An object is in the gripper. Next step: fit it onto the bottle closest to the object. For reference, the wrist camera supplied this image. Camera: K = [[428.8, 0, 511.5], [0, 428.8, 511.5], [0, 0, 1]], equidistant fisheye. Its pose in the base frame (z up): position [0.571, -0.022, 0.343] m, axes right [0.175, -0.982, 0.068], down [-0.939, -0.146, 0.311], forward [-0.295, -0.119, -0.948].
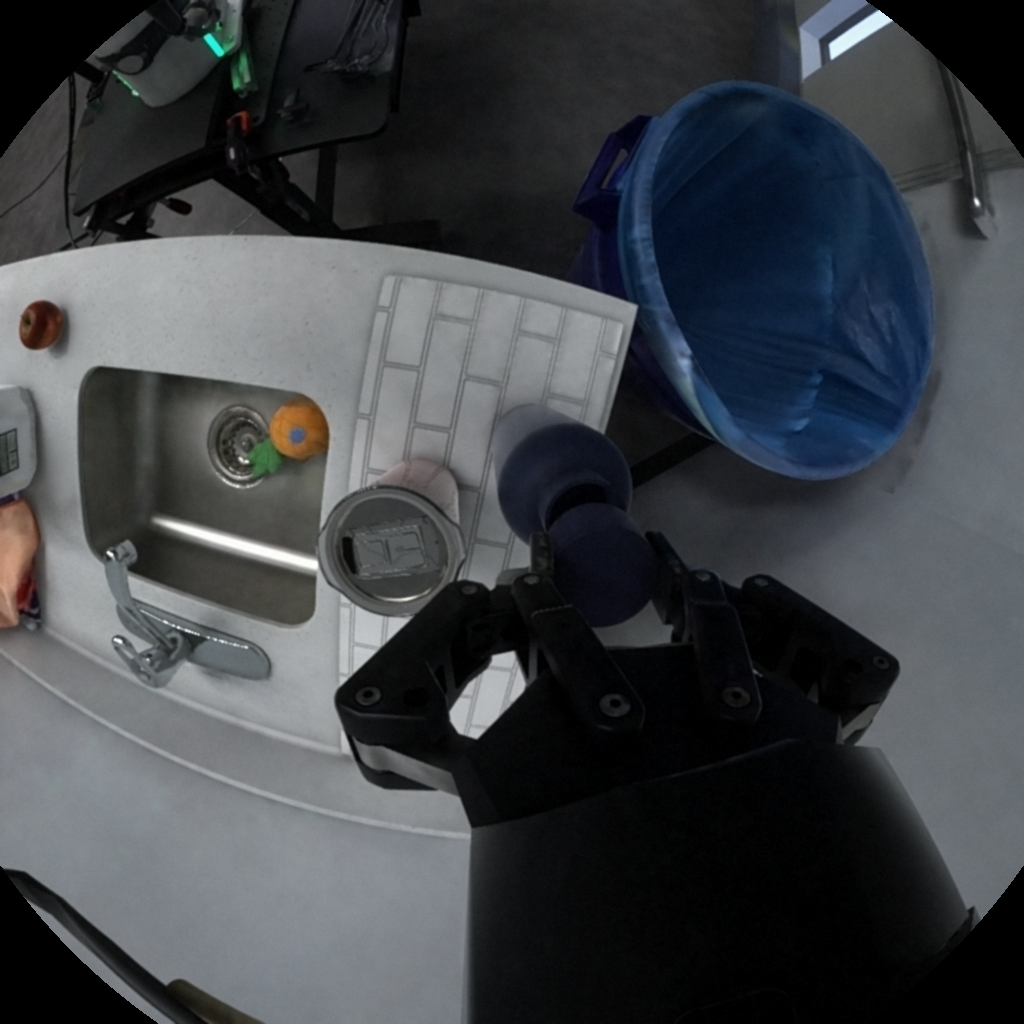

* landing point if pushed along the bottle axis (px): (587, 542)
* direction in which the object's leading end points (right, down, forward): [0.02, -0.33, 0.94]

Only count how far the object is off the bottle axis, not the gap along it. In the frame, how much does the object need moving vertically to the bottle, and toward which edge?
10.2 mm, toward the top edge

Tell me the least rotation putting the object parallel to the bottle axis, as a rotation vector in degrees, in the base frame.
[5, 2, 0]

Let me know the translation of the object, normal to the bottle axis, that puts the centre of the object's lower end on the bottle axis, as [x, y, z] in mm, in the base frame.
[9.8, 3.1, 0.0]
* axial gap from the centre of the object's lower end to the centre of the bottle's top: 9.0 mm
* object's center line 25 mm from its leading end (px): (603, 578)
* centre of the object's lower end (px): (592, 550)

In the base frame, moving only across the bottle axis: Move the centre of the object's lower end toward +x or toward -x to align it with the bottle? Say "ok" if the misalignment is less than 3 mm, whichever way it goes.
+x
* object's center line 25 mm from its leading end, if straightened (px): (609, 576)
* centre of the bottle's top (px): (586, 520)

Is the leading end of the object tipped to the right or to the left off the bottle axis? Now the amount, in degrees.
right, 5°

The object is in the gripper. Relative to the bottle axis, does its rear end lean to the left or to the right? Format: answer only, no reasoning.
left

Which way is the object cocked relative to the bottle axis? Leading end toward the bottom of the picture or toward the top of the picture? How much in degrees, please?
up, 1°
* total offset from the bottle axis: 10.3 mm
